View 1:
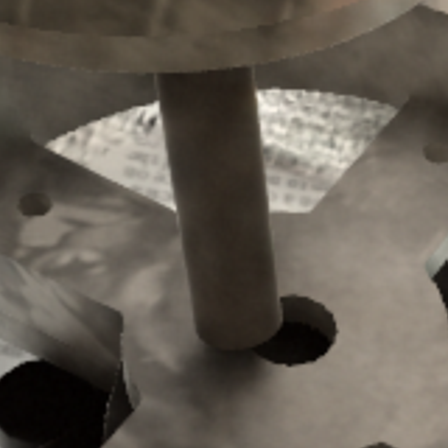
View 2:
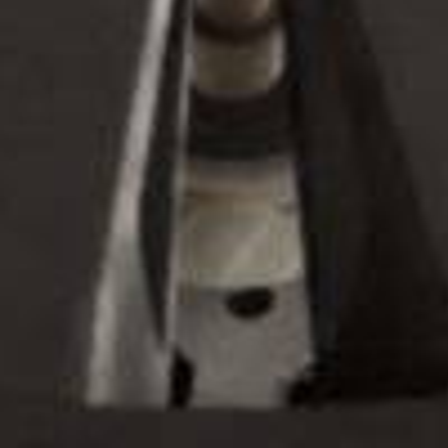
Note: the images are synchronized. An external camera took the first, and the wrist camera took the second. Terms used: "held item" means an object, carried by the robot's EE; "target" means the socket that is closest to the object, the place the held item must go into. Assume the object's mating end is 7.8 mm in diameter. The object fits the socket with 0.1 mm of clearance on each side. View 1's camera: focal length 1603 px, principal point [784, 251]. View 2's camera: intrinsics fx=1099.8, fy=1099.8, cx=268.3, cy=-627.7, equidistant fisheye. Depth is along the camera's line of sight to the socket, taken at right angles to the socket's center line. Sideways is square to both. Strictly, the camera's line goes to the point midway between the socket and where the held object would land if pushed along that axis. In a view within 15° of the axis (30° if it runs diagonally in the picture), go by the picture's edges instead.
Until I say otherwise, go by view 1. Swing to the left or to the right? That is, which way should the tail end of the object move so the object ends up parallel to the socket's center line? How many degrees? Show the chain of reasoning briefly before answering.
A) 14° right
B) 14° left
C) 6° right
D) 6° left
Leading end at [238, 321]
20 mm back along its center line: [214, 145]
If it were straight, that would be at [240, 178]
The difference has a component of 27.9 px to the left
At about 12.49 px/mm, that's 27.9 / 12.49 = 2.2 mm
Its tail end leans asin(2.2 / 20) = 6° that way, so its leading end points to the right
Answer: C
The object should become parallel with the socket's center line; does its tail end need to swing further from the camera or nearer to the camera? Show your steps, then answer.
If it were straight, the object would be seen about 37° from end-on
It's seen about 50° from end-on
Its tail end leans 50 - 37 = 13° further from the camera, so its leading end points nearer to the camera
Answer: Nearer
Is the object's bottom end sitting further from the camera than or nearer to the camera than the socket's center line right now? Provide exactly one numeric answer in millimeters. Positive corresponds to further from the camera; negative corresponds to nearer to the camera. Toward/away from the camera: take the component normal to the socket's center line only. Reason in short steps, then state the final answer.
View 1: leading end at [238, 321], socket at [291, 329]
View 2: leading end at [231, 274], socket at [249, 298]
Let g be the gap along the axis, d the offset away from view 1's camera, and s the offset to the right in view 1
s ≈ -4.8 mm
In view 1 it looks 0.6 mm out along the axis: 0.6 g + 0.8 d + 0.02 s = 0.6
In view 2 it looks -0.3 mm across the axis (right is positive): 0.99 d - 0.12 s = -0.3
Solving: g = 2.3 mm, d = -0.9 mm
Answer: -0.9
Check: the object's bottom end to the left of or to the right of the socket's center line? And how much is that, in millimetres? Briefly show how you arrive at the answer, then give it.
Leading end at [238, 321], socket at [291, 329]
Gap along the axis ≈ 2.2 mm
Pushed straight in, it lands at [238, 336]
Its miss has a component of 52.8 px to the left
Scale that way ≈ 11.08 px/mm
Offset = 52.8 / 11.08 = 4.8 mm
Answer: Left, 4.8 mm
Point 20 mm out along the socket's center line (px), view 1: [298, 191]
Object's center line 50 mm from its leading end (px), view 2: [232, 124]
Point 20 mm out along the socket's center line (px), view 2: [230, 270]
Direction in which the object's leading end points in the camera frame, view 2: [-0.03, 0.95, 0.30]
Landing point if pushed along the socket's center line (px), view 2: [233, 277]
